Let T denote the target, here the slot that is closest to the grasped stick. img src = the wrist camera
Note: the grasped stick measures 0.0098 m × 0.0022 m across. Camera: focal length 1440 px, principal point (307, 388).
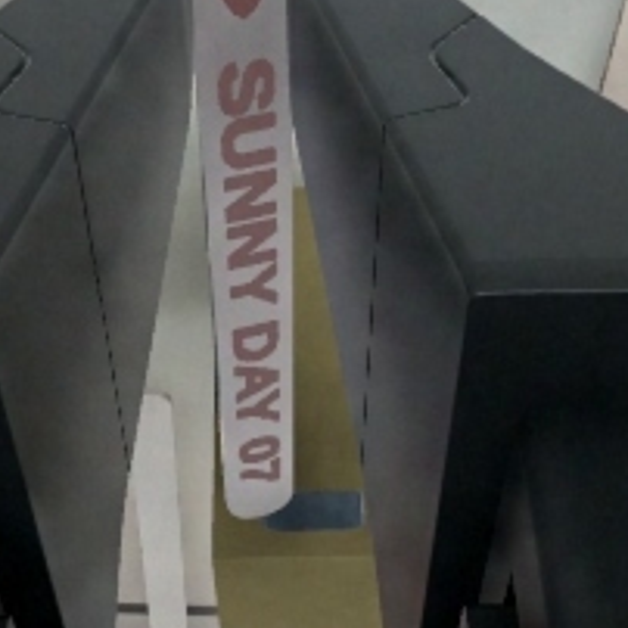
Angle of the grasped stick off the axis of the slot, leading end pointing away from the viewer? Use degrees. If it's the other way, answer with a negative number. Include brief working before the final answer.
Leading end at (259, 511)
50 mm back along its center line: (251, 292)
If it were straight, that would be at (247, 297)
The difference has a component of 4.4 px away from the viewer
At about 6.49 px/mm, that's 4.4 / 6.49 = 0.7 mm
Its rear end leans asin(0.7 / 50) = 1° that way, so its leading end points toward the viewer
=> -1
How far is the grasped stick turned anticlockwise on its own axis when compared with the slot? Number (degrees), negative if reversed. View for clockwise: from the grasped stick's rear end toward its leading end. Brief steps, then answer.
Across its leading end, its midline runs from (235, 517) to (283, 505)
Matched to the slot, that would run from (235, 511) to (284, 510)
So it's rolled about 15° anticlockwise
=> +15
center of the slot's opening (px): (313, 511)
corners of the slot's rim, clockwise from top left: (265, 493), (359, 491), (361, 528), (266, 530)
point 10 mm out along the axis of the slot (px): (313, 475)
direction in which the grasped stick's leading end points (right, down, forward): [-0.01, 0.59, 0.81]
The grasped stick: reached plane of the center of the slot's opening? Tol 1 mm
yes
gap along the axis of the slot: 0.4 mm
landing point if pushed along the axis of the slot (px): (259, 512)
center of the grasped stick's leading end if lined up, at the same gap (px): (313, 509)
